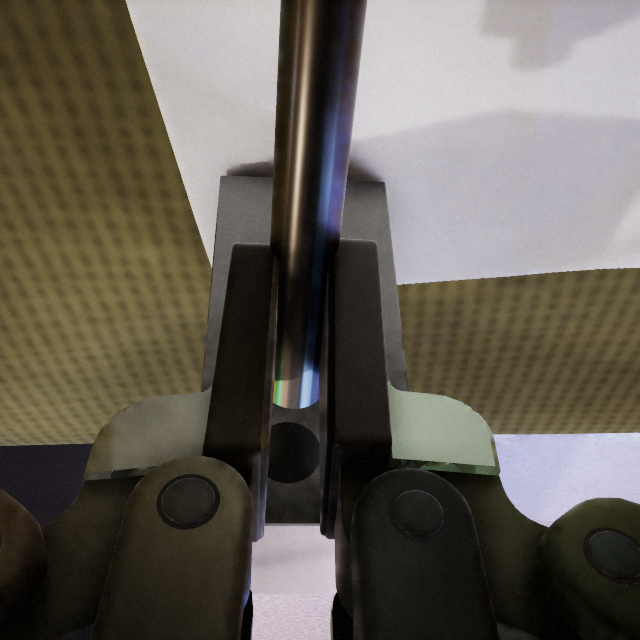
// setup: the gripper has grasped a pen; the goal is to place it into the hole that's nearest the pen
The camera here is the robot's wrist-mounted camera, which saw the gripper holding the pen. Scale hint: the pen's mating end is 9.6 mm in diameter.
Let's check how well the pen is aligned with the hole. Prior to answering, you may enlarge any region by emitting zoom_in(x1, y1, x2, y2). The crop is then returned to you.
zoom_in(160, 210, 480, 530)
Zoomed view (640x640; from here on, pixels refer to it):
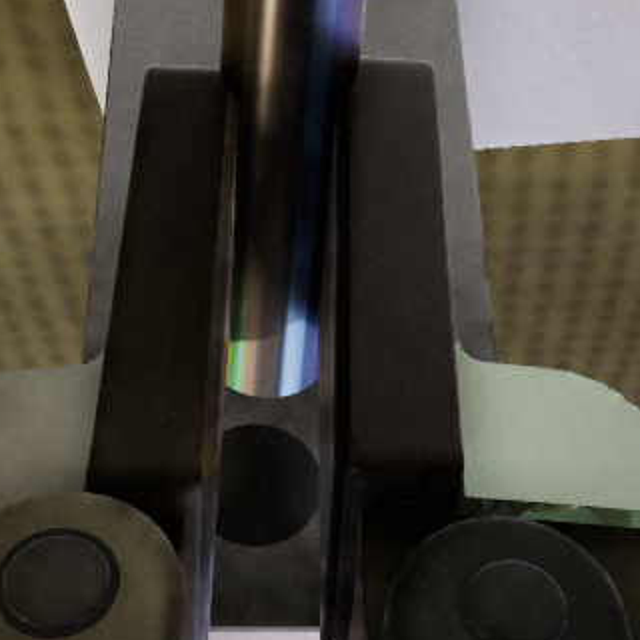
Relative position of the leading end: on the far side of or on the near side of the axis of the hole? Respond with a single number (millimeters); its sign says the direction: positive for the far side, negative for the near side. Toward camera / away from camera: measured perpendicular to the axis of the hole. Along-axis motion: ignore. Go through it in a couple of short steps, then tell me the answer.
Leading end at [265, 362], hole at [255, 483]
Gap along the axis ≈ 15.3 mm
Pushed straight in, it lands at [258, 448]
Its miss has a component of 35.6 px to the far side
Scale that way ≈ 10.06 px/mm
Offset = 35.6 / 10.06 = 3.5 mm
=> +3.5
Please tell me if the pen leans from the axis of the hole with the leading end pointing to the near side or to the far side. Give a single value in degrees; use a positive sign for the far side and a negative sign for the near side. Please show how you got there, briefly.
If it were straight, the pen would be seen about 31° from end-on
It's seen about 46° from end-on
Its rear end leans 46 - 31 = 15° to the far side, so its leading end points to the near side
=> -15
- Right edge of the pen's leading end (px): [323, 366]
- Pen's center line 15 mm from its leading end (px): [277, 220]
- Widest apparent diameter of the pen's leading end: 117 px
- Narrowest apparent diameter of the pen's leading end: 82 px
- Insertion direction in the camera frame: [-0.07, 0.59, 0.80]
